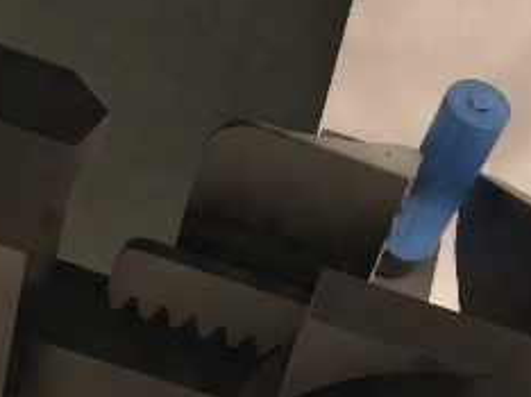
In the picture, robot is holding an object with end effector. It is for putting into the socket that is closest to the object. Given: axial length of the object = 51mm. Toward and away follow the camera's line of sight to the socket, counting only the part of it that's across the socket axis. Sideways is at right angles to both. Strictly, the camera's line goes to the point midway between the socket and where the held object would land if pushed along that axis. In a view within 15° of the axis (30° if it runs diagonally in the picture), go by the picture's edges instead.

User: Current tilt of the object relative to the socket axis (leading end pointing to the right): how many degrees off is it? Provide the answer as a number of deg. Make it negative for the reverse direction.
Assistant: -1

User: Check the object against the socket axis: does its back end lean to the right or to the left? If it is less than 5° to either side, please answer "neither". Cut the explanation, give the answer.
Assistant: neither

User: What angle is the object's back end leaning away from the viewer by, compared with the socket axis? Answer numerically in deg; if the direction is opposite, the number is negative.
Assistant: 5

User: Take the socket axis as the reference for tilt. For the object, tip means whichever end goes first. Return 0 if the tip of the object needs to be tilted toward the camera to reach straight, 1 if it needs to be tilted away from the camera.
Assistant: 1

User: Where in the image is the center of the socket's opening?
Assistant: (388, 251)

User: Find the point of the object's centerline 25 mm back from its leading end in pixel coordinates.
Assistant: (439, 177)

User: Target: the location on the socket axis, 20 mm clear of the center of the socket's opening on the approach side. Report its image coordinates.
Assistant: (408, 210)

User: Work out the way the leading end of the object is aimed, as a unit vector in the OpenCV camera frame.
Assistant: [-0.30, 0.60, 0.74]

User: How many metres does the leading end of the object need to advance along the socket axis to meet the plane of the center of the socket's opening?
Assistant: 0.0084 m

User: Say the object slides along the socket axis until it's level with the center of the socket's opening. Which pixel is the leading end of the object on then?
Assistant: (398, 254)

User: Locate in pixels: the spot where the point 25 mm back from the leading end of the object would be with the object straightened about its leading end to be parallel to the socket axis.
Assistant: (435, 183)
